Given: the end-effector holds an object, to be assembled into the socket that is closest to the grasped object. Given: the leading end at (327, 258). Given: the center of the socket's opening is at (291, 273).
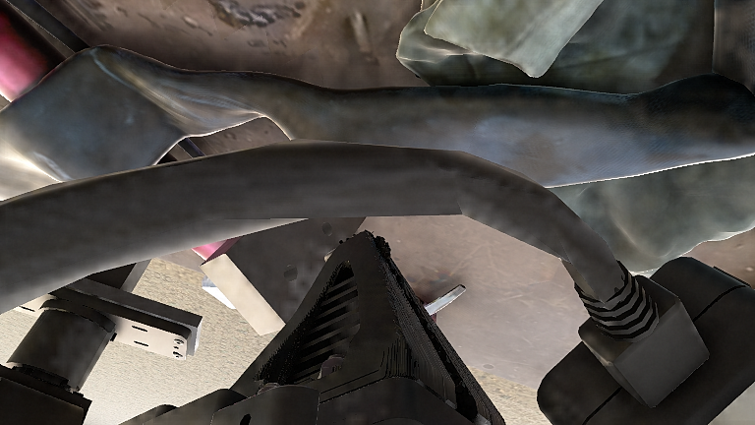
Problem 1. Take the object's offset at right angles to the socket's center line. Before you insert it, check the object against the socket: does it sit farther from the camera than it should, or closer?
Farther

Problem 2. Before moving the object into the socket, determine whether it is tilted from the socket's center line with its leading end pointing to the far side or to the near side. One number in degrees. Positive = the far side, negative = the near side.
1

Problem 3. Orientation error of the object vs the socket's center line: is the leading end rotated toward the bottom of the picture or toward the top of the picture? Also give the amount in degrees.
0°

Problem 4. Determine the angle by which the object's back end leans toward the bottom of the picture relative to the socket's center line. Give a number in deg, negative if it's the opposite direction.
0

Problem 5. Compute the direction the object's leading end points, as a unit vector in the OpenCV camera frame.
[-0.73, 0.32, 0.60]

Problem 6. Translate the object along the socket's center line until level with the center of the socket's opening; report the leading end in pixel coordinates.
(294, 271)
